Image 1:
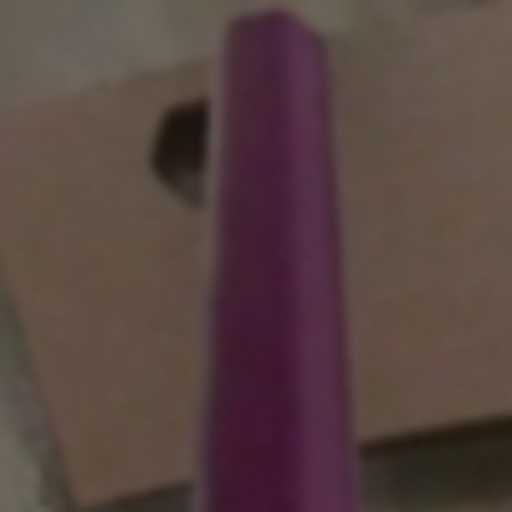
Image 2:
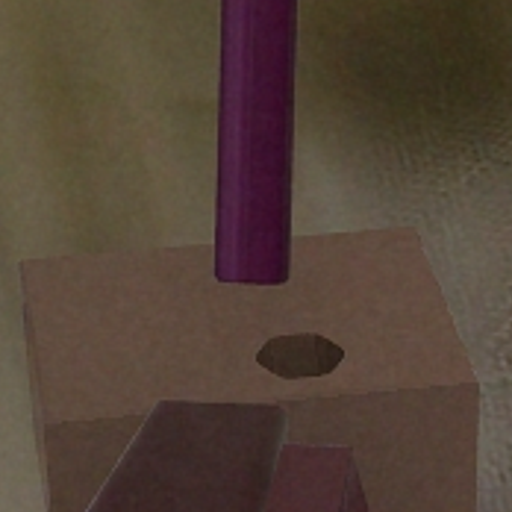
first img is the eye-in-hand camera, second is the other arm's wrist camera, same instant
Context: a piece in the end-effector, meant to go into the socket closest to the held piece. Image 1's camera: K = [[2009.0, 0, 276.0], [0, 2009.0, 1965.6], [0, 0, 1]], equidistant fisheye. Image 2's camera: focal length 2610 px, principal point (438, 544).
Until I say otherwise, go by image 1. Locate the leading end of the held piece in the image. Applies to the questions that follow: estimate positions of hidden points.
(269, 52)
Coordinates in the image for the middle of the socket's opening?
(211, 151)
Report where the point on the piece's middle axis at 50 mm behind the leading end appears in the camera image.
(272, 340)
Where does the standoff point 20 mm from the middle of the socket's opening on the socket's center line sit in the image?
(208, 140)
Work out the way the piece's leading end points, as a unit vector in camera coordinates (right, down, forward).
[-0.01, -0.97, 0.26]
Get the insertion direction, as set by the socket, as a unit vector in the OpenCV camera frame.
[-0.02, -0.76, 0.65]
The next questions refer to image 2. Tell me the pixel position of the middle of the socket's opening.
(300, 355)
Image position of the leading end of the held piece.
(252, 282)
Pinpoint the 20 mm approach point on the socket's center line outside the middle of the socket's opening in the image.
(296, 198)
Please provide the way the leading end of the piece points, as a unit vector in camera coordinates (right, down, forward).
[-0.04, 0.99, 0.16]
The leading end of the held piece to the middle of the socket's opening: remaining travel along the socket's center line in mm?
14 mm
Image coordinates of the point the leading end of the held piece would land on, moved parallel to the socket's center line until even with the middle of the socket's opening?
(255, 389)
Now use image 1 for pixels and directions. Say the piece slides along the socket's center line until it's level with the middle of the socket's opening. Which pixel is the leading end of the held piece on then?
(267, 66)
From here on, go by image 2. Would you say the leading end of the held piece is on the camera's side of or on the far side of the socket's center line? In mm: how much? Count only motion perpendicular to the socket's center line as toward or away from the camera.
camera's side, 7 mm
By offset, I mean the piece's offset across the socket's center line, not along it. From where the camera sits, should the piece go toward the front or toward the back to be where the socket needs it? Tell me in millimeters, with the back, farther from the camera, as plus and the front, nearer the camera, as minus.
+7 mm
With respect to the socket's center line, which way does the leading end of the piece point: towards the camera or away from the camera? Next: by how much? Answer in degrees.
towards, 26°
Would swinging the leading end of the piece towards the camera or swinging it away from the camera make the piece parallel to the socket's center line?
away
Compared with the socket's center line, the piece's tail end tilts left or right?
right
